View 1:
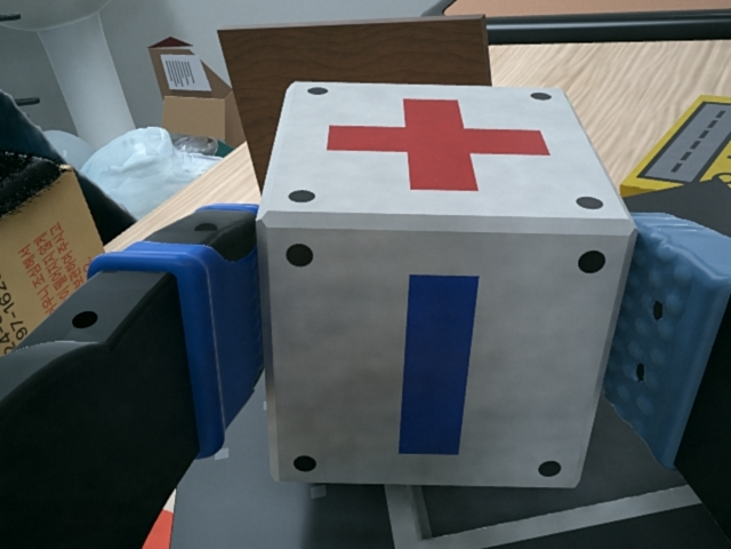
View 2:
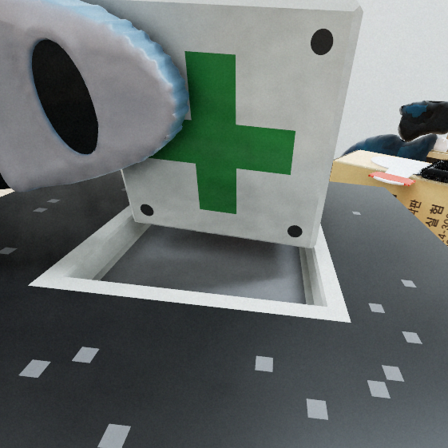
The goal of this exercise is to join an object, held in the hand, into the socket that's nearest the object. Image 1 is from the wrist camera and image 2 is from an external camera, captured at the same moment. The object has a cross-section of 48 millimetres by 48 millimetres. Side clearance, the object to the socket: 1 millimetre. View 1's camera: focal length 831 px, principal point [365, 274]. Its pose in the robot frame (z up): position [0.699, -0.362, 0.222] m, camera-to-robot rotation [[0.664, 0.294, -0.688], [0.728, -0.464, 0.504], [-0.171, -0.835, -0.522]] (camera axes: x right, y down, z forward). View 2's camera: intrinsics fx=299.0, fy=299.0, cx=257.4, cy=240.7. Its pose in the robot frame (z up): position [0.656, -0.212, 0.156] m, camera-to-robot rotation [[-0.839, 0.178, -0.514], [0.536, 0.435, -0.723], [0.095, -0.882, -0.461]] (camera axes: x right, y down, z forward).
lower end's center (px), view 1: [418, 388]
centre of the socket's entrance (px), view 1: [534, 400]
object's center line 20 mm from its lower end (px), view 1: [424, 296]
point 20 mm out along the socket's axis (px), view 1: [526, 309]
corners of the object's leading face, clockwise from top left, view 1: [294, 307], [530, 312], [580, 494], [269, 488]
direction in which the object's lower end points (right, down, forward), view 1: [-0.02, 0.84, 0.55]
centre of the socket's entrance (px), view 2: [217, 233]
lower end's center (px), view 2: [241, 193]
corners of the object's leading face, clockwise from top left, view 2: [195, 155], [320, 170], [314, 252], [131, 225]
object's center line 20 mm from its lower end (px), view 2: [241, 128]
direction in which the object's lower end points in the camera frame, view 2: [-0.04, 0.78, 0.62]
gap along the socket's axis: 5.0 mm
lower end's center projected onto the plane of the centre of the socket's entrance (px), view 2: [240, 207]
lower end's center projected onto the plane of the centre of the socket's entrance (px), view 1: [421, 409]
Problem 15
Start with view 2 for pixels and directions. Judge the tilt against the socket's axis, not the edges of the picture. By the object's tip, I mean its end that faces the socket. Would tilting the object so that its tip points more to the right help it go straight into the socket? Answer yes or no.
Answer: no
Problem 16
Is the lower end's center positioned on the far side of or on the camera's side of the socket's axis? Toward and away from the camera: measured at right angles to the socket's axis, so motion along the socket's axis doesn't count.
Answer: far side
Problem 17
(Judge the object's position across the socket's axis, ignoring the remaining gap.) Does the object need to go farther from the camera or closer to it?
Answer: Closer to the camera, by 19.3 mm.
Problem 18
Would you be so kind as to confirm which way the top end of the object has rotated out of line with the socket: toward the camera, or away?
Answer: Toward
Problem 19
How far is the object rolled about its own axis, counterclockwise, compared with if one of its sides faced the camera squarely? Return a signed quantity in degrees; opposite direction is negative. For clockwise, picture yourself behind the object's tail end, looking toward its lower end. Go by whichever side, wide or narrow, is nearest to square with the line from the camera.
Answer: -13
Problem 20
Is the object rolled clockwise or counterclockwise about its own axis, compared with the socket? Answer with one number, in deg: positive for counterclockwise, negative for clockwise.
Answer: -7
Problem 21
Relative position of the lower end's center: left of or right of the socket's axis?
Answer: right
